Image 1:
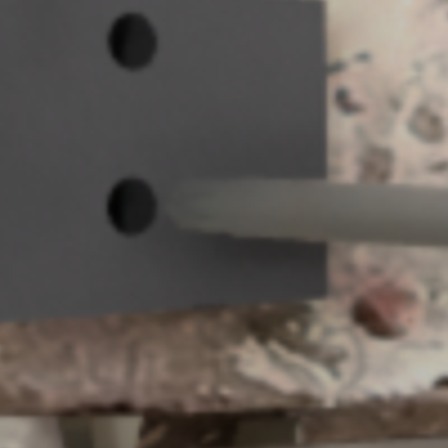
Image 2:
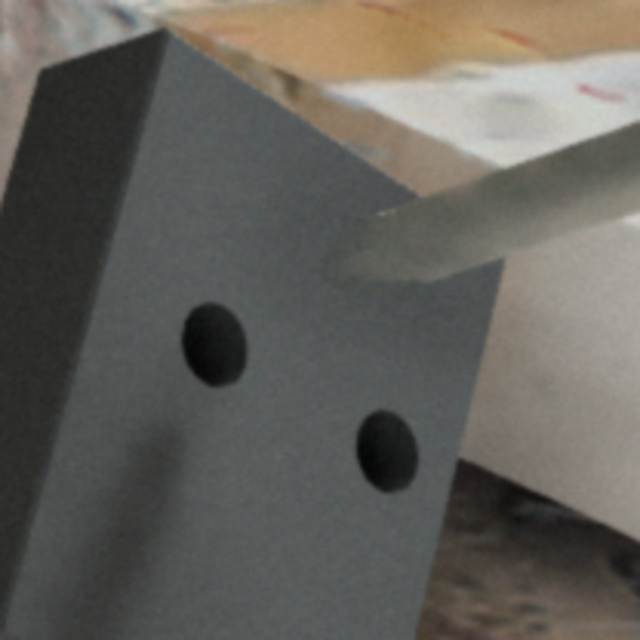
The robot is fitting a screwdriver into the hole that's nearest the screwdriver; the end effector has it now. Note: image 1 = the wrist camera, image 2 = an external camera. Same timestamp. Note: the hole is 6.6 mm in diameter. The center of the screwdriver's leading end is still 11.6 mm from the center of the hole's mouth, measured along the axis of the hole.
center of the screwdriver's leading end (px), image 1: (171, 203)
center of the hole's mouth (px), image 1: (132, 206)
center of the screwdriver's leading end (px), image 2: (329, 272)
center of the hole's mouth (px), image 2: (214, 345)
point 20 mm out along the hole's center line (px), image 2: (397, 298)
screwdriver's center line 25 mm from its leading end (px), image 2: (552, 196)
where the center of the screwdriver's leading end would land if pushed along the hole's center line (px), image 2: (225, 299)
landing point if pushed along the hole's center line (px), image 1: (102, 208)

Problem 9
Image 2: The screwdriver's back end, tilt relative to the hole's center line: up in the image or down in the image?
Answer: up

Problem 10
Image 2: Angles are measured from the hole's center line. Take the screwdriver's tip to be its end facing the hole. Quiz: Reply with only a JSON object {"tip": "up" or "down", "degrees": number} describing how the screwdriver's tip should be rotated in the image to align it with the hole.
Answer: {"tip": "up", "degrees": 2}

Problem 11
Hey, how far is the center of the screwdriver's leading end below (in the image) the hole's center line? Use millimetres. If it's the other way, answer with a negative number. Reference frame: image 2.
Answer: -3

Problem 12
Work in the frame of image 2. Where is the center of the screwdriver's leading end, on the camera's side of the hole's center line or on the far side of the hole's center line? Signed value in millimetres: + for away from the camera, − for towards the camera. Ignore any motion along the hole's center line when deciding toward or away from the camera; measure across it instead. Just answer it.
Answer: 2

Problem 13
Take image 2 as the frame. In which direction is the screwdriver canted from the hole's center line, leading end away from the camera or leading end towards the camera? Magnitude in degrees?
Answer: away, 4 deg

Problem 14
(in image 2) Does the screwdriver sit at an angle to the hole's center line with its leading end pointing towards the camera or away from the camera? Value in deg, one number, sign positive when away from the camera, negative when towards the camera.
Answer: 4
